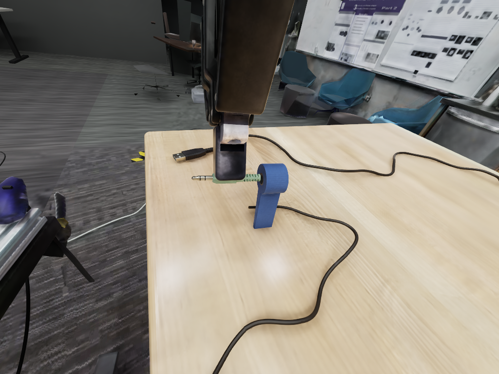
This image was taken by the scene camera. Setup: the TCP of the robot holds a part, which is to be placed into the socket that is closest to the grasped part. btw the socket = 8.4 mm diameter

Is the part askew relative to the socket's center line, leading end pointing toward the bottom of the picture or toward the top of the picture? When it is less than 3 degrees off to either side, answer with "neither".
neither
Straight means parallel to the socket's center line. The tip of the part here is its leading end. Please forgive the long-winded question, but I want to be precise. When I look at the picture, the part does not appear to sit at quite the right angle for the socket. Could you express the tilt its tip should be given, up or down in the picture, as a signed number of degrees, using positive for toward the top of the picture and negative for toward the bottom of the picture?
+1.7°
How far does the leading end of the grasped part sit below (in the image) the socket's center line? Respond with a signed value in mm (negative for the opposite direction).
-1
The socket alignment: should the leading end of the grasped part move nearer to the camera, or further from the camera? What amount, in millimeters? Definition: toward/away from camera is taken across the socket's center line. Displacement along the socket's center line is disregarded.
Hard to tell from this view: somewhere between 1 mm further and 12 mm further. I'd look again from closer, or from another side.
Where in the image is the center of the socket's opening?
[261, 179]
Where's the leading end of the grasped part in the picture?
[259, 177]
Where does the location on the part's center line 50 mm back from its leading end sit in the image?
[193, 178]
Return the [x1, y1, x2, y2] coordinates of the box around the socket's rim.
[259, 173, 263, 184]
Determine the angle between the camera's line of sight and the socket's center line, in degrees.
71.1 degrees
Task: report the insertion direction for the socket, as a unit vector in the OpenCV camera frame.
[0.96, -0.05, 0.26]
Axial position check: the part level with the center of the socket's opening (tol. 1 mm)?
No
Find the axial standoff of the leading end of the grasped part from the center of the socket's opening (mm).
3 mm
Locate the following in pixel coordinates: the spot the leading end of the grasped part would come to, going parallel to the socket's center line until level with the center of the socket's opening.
[263, 177]
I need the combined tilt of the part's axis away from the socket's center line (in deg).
2.5 degrees
